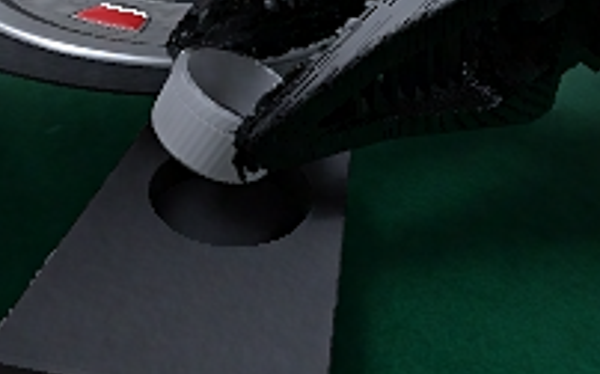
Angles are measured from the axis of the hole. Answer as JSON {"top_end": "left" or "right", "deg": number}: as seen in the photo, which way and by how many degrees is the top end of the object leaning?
{"top_end": "right", "deg": 21}

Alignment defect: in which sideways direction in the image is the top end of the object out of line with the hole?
Right

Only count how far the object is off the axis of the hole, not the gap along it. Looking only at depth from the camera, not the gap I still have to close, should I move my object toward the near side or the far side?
Toward the near side.

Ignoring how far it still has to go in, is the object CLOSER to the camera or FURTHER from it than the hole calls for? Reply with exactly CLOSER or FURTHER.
FURTHER

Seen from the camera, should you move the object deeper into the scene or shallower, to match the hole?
Shallower

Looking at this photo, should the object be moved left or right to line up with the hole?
It should be moved right.

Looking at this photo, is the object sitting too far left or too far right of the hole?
It's sitting too far left.

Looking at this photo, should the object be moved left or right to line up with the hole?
It should be moved right.
